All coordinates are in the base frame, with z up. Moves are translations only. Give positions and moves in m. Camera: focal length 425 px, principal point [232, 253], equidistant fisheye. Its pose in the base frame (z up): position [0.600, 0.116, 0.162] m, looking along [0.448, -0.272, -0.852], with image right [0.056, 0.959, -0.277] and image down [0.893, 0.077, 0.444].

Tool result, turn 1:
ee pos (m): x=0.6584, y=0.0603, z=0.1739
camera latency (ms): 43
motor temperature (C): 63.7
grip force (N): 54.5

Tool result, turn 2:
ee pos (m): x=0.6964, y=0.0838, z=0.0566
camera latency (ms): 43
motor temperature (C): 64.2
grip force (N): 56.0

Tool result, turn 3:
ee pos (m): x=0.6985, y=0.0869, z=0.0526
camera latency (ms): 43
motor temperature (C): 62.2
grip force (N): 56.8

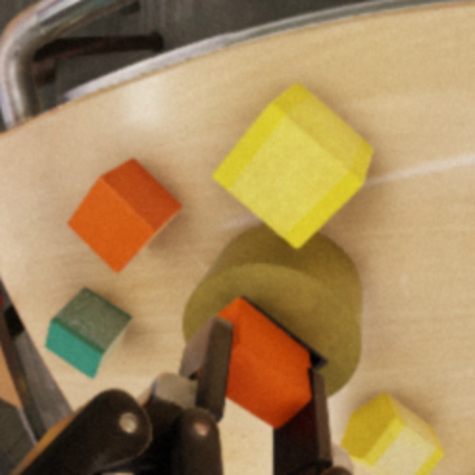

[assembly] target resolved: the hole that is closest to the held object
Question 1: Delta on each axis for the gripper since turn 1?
x=0.0401, y=0.0266, z=-0.1213
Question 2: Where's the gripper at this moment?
x=0.6985, y=0.0869, z=0.0526
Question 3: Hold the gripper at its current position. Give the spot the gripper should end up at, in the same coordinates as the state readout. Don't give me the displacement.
x=0.6985, y=0.0869, z=0.0526
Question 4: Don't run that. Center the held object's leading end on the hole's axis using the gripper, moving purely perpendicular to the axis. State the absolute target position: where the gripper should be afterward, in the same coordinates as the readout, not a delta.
x=0.7057, y=0.0897, z=0.0526
